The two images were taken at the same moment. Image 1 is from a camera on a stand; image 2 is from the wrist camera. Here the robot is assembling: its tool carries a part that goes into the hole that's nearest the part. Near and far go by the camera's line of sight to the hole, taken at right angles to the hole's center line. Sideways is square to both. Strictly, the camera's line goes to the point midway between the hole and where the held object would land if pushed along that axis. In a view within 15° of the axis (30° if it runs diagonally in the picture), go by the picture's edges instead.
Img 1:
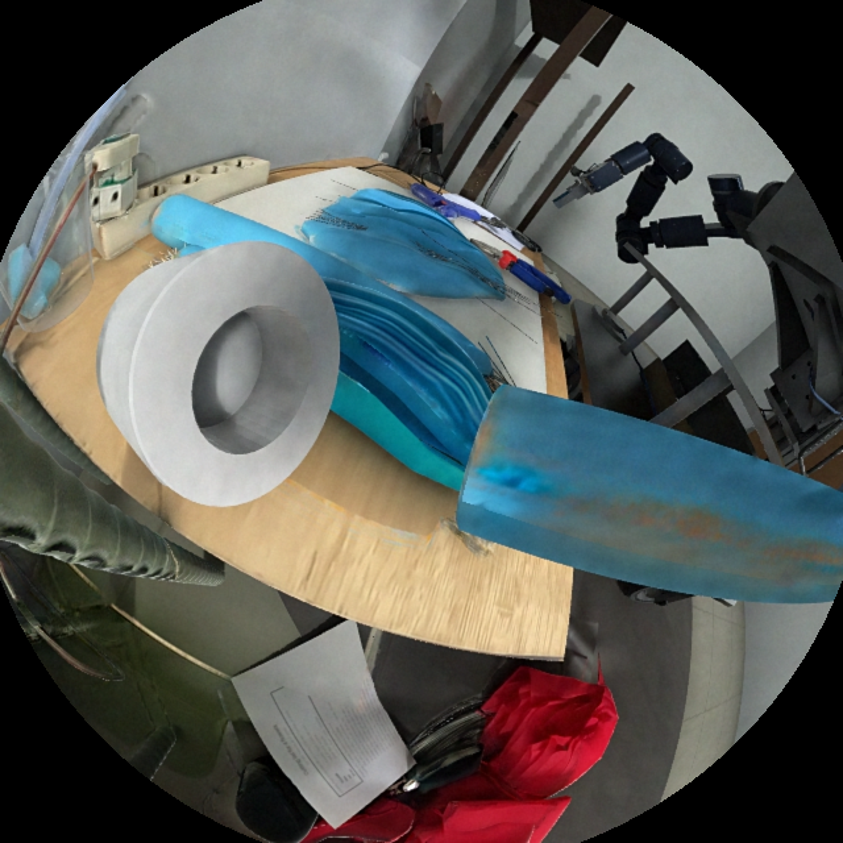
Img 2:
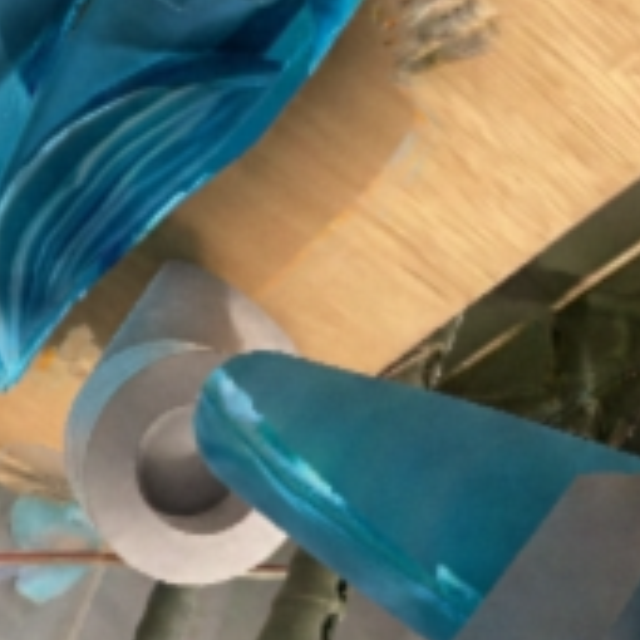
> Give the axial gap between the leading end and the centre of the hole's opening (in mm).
55.1 mm
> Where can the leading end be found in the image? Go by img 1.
[480, 455]
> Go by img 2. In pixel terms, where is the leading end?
[265, 424]
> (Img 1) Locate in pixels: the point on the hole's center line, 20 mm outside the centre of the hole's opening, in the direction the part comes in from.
[315, 397]
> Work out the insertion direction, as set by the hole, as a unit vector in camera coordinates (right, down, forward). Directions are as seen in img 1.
[-0.91, -0.27, 0.32]
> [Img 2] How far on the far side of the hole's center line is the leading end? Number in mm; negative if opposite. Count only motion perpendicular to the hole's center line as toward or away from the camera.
-9.9
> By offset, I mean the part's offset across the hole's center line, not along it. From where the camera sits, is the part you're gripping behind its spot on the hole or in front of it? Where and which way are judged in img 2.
In front
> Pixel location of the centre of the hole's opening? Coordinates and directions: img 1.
[259, 380]
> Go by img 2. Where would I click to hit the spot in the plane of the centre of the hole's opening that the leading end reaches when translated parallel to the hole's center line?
[205, 397]
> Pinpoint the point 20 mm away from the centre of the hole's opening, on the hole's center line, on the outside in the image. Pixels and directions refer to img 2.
[220, 483]
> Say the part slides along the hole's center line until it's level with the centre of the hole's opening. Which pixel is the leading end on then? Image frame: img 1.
[306, 400]
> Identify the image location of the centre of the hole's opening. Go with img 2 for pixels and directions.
[201, 470]
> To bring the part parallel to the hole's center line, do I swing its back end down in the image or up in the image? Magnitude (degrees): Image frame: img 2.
Up, 1°
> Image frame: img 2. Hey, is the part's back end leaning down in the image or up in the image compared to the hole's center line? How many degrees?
Down, 1°
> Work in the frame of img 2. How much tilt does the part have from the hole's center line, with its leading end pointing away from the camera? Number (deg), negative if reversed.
1
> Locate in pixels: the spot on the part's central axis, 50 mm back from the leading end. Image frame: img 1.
[665, 505]
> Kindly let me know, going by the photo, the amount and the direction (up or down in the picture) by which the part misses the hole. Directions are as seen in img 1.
Down, 1.4 mm
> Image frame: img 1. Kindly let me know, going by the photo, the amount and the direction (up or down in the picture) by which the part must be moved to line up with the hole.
Up, 1.4 mm
